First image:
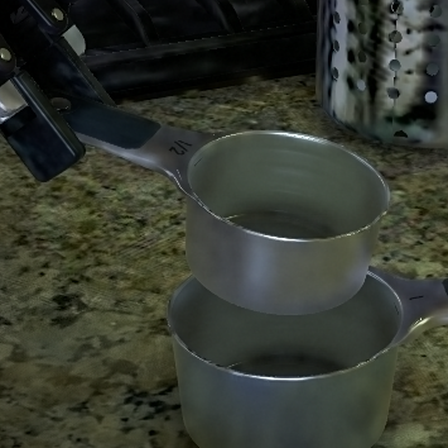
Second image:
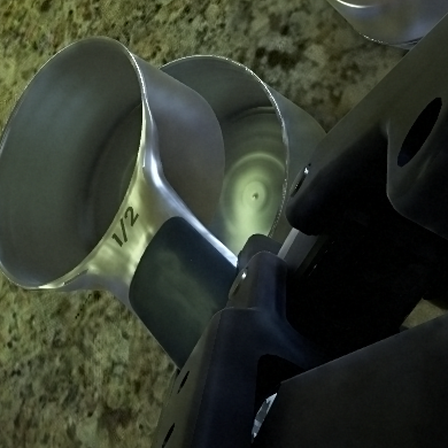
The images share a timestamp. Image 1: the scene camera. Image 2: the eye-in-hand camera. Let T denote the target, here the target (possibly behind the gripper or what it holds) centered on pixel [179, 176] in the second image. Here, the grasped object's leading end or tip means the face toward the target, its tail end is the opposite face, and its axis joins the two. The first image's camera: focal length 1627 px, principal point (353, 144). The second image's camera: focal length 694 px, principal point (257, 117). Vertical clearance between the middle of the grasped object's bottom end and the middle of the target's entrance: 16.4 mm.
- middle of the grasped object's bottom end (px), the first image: (275, 263)
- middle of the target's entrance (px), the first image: (286, 310)
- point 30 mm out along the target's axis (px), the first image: (287, 238)
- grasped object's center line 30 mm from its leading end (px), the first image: (286, 193)
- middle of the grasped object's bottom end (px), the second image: (150, 185)
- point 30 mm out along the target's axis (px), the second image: (114, 159)
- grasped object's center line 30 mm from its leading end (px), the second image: (71, 161)
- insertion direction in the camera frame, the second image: [0.56, 0.24, 0.79]
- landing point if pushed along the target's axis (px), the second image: (184, 193)
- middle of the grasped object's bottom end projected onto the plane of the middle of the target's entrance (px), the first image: (275, 302)

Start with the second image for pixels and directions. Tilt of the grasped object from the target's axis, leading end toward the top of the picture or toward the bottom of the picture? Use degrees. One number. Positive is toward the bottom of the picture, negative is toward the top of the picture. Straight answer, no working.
3.1

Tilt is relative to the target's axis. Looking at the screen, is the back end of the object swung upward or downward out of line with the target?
upward

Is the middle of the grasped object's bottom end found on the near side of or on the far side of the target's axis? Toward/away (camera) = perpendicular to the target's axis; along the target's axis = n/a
near side

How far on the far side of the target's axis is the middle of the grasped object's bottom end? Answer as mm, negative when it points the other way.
-4

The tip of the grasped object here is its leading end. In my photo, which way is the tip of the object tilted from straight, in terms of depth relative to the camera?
Toward the camera

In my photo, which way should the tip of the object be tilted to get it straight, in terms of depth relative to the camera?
Away from the camera

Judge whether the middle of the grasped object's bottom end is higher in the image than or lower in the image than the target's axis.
lower

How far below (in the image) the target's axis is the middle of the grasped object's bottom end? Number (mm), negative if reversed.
5
